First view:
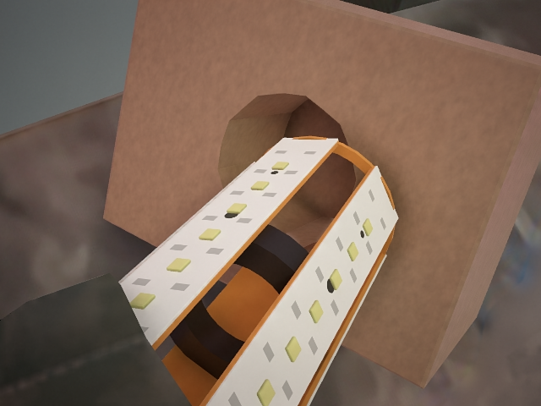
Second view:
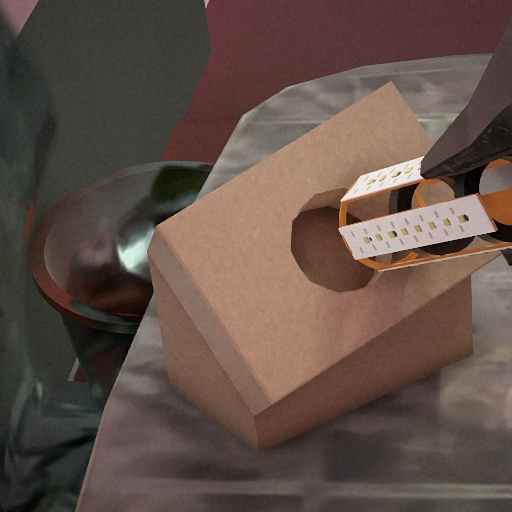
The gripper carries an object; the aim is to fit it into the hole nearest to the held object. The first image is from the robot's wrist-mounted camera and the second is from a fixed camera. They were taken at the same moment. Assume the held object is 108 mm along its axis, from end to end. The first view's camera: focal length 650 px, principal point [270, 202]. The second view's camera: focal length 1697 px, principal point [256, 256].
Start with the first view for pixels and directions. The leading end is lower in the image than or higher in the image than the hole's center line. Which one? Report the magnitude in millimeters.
Lower, 12.4 mm
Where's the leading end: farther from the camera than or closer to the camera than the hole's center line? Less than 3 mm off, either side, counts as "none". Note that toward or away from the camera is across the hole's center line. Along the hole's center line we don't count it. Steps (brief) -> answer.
The first view: leading end at [318, 209], hole at [282, 171]
The second view: leading end at [383, 221], hole at [342, 240]
Let g be the gap along the axis, d the offset away from the first view's camera, and s the offset downward in the first view
s ≈ 12.4 mm
In the first view it looks -6.0 mm out along the axis: 0.52 g + 0.85 d - 0.06 s = -6.0
In the second view it looks 16.7 mm out along the axis: 0.25 g - 0.87 d + 0.42 s = 16.7
Solving: g = 7.8 mm, d = -11.0 mm
=> Closer
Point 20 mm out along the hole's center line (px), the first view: [241, 183]
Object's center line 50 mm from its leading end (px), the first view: [227, 325]
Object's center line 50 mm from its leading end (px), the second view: [444, 206]
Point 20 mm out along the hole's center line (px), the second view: [351, 230]
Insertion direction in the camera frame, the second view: [-0.13, 0.17, 0.98]
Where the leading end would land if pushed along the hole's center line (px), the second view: [379, 225]
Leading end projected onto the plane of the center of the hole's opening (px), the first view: [331, 204]
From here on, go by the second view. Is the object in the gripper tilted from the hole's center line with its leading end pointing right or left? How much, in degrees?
Left, 15°
